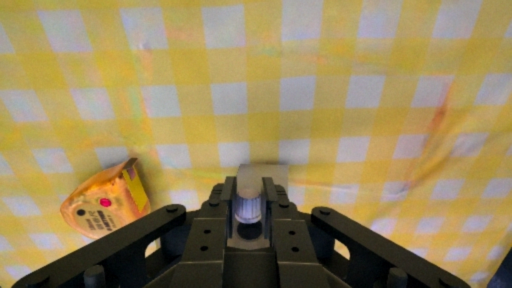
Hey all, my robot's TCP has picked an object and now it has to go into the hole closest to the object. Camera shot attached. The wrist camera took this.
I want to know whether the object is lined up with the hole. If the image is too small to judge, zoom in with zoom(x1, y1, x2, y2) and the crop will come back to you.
zoom(210, 160, 310, 260)
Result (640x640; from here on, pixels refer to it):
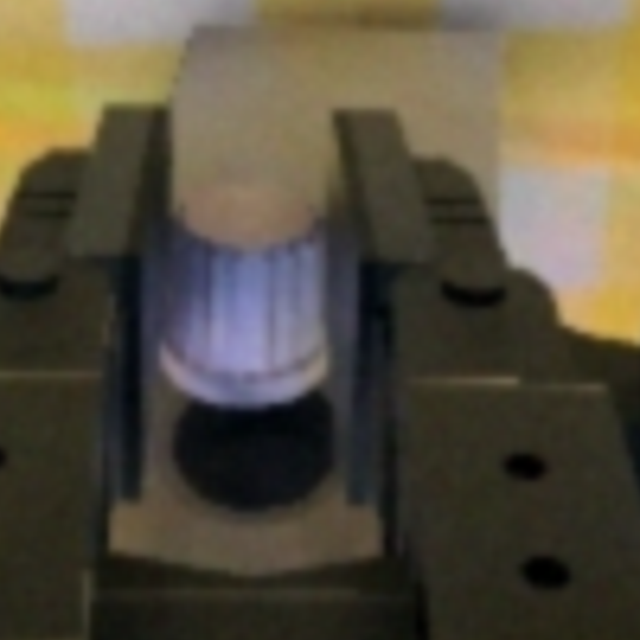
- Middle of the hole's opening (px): [257, 438]
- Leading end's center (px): [245, 356]
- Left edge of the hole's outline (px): [171, 448]
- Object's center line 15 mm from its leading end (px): [248, 226]
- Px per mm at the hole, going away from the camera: 7.6
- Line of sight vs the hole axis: 41 deg
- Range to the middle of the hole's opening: 17.2 cm
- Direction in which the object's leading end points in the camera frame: [-0.03, 0.96, 0.28]
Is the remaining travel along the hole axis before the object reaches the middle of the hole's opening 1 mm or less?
No
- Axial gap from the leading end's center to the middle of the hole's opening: 9.2 mm
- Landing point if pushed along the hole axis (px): [251, 418]
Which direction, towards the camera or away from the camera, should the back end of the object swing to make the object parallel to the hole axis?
Towards
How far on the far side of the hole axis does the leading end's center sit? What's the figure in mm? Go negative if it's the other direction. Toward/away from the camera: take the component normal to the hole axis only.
2.7
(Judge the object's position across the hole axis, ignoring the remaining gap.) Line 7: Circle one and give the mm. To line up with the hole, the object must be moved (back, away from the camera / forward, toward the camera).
Forward, toward the camera, 2.7 mm
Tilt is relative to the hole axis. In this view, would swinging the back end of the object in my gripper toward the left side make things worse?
No
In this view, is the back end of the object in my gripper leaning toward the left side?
No
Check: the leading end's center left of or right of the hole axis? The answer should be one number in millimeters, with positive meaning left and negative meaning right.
0.4
